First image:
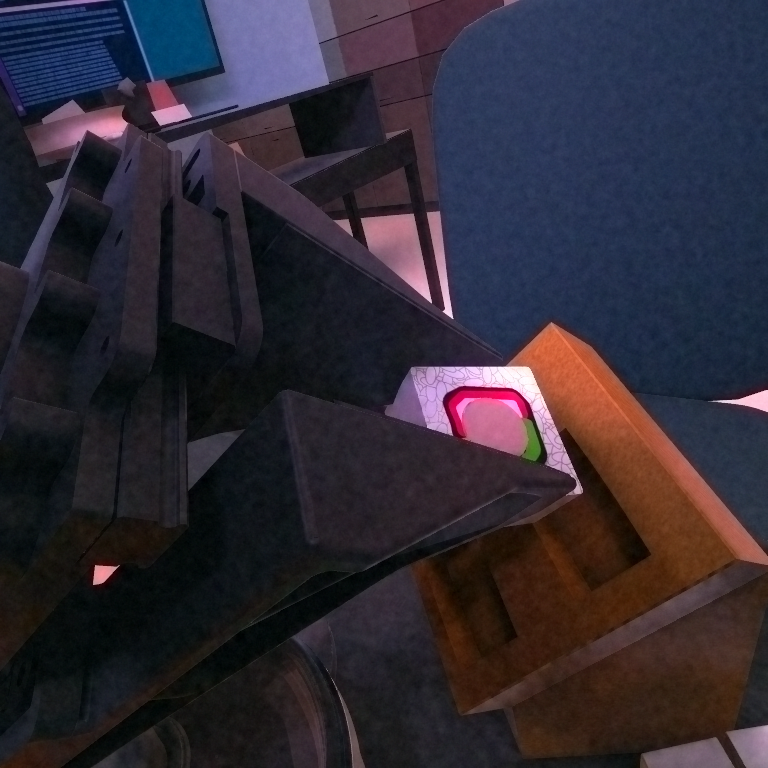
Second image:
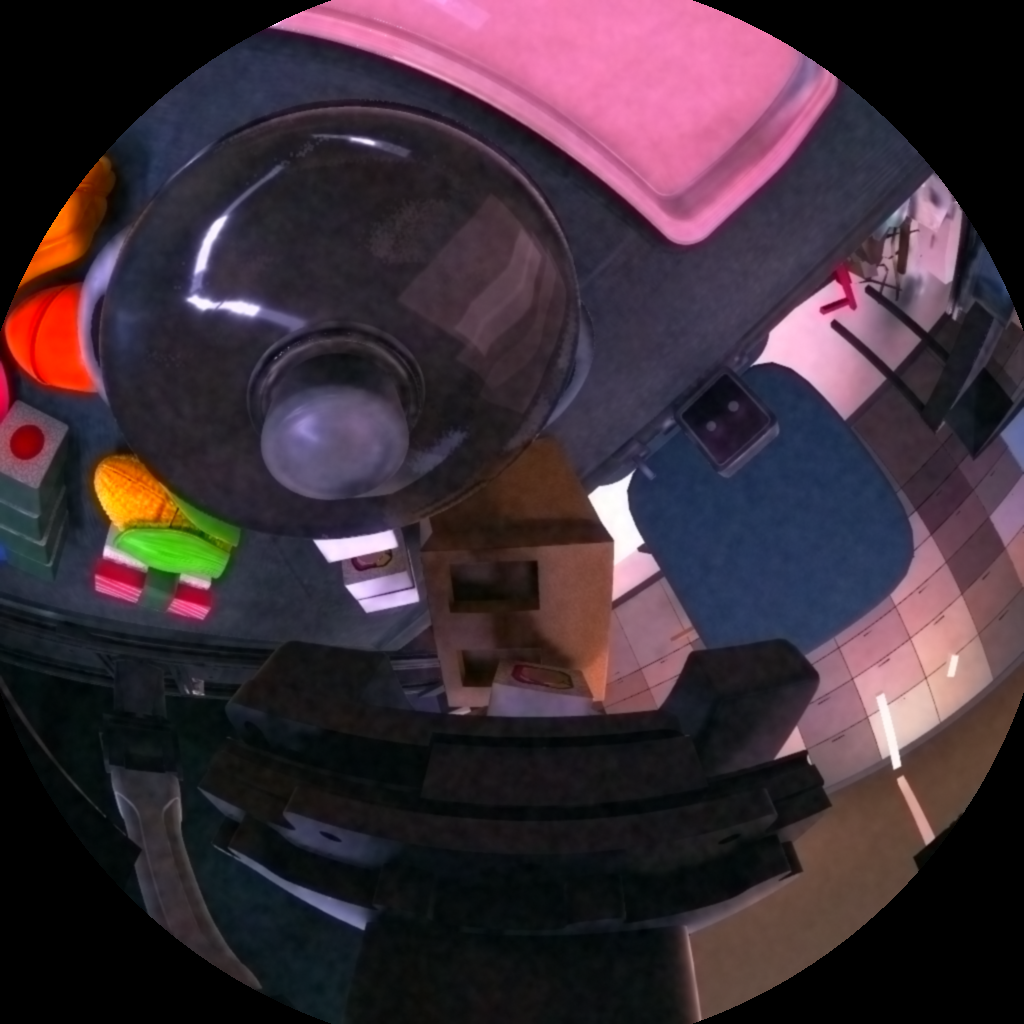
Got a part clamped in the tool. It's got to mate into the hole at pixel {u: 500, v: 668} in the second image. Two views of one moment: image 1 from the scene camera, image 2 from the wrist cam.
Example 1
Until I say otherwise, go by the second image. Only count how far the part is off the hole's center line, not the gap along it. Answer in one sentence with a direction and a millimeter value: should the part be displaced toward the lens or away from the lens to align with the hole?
It should be displaced 3 mm toward the lens.
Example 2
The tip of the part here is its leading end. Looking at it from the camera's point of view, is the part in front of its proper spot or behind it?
behind
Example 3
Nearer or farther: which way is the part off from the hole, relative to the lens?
Farther
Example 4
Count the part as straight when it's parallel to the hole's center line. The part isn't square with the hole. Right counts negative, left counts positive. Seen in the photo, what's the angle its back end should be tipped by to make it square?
-1.9°
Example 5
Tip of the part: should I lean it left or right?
Left.
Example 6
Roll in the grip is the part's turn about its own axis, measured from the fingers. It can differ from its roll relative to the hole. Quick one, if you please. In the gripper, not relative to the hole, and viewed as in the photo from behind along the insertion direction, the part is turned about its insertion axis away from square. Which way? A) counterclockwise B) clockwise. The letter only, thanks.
B
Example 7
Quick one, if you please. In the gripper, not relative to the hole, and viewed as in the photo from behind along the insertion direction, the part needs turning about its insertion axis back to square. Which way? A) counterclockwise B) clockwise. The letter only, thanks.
A
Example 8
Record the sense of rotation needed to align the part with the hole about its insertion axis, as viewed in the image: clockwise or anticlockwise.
anticlockwise
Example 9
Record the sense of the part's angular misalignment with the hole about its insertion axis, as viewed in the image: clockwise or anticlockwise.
clockwise
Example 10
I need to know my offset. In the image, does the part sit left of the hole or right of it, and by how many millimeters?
Right of it, 17 mm
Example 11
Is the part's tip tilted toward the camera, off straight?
No.
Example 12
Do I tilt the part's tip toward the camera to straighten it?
Yes.
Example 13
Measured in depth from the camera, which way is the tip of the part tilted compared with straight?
Away from the camera
